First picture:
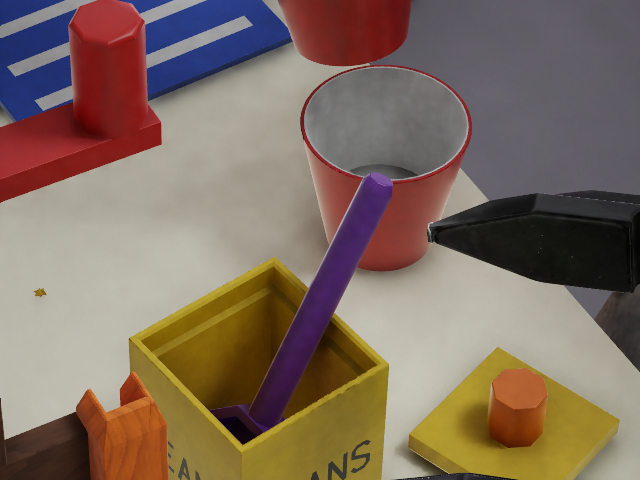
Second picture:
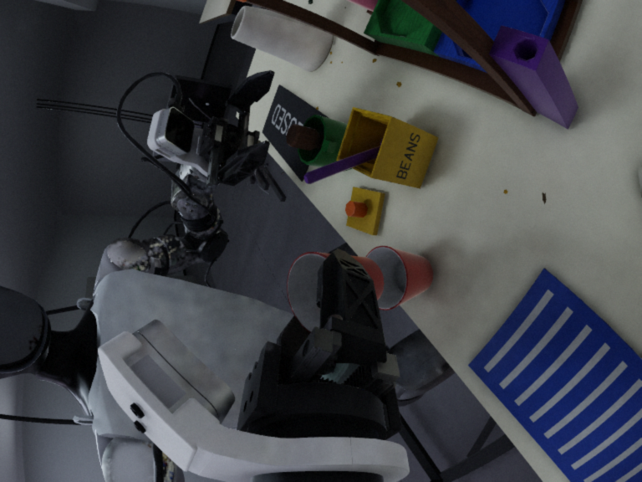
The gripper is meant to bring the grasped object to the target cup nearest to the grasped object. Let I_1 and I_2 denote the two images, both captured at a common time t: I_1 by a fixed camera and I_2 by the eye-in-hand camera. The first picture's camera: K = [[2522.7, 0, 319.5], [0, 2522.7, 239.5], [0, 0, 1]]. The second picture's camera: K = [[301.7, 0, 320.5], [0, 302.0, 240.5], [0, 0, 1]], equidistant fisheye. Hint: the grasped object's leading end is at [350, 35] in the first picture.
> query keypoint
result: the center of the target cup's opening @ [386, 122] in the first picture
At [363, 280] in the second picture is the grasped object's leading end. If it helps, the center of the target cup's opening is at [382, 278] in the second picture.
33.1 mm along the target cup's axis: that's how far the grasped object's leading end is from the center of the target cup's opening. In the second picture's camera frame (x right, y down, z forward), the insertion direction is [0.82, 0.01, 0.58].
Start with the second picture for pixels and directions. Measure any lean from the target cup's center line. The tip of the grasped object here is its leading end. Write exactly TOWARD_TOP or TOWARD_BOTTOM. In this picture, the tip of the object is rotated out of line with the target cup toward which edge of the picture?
TOWARD_TOP

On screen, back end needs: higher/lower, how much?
Higher, 7°

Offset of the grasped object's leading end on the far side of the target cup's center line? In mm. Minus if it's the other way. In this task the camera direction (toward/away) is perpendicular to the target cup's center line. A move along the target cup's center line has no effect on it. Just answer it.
-13

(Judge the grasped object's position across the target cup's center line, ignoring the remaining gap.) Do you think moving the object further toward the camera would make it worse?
Yes

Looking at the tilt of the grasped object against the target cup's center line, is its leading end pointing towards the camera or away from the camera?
Away

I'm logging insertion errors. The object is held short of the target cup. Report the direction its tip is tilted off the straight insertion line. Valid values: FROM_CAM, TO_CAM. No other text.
FROM_CAM

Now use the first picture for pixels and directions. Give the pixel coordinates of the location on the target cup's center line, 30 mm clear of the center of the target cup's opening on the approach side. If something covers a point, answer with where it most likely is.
[390, 51]

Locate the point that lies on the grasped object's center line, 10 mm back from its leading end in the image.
[347, 7]

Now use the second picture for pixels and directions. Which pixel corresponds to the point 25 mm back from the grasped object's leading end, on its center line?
[341, 287]

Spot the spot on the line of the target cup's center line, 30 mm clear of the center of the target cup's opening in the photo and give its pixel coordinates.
[355, 280]

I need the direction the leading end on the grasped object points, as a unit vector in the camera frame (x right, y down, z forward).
[0.69, -0.09, 0.71]

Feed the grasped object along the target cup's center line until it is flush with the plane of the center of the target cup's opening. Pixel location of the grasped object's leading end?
[393, 277]

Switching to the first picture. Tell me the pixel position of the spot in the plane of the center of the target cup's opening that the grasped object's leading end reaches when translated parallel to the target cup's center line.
[347, 114]
